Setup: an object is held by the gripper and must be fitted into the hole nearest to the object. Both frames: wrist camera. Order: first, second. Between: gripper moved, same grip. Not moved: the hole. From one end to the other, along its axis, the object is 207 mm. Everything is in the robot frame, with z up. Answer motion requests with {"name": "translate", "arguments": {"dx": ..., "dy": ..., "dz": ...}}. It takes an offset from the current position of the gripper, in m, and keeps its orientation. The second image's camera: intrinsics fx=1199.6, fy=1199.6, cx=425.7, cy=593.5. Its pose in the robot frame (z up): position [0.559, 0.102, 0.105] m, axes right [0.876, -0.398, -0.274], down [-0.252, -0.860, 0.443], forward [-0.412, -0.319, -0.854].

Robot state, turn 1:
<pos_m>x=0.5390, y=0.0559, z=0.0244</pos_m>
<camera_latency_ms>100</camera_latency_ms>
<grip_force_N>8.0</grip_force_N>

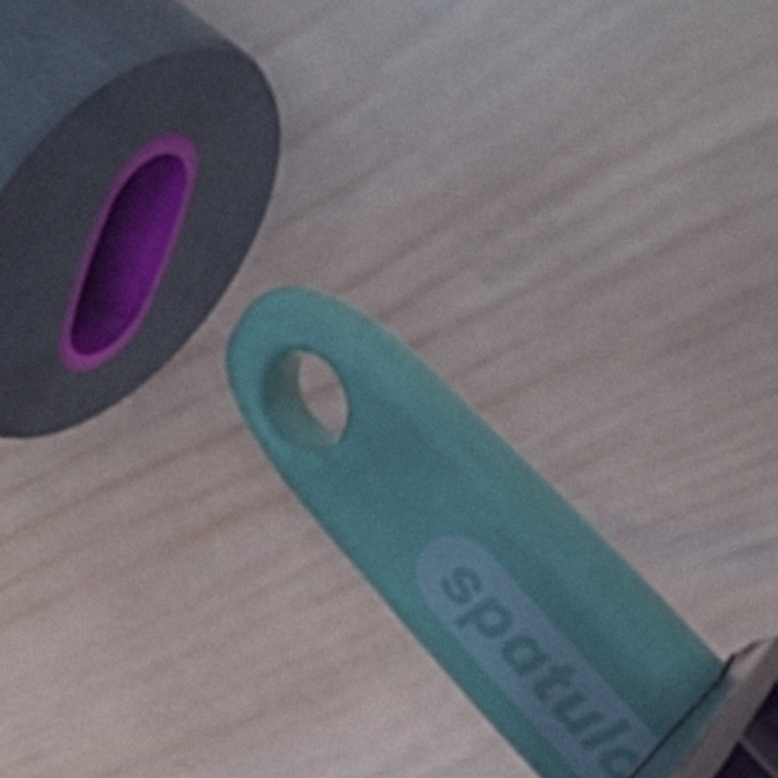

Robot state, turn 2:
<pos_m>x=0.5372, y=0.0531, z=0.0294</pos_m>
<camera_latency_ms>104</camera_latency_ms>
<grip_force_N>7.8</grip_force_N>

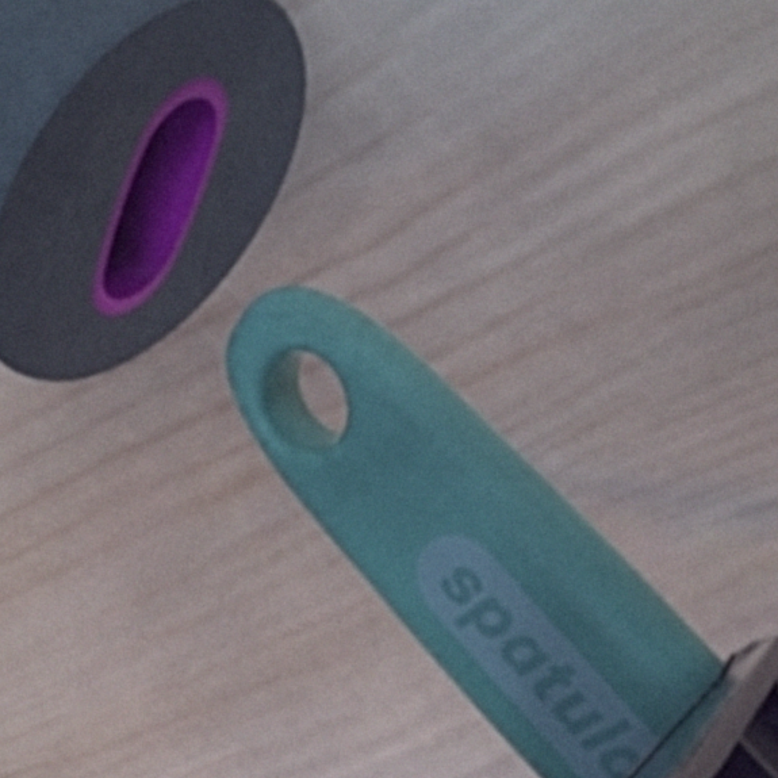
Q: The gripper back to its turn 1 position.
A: {"name": "translate", "arguments": {"dx": 0.0018, "dy": 0.0028, "dz": -0.0050}}
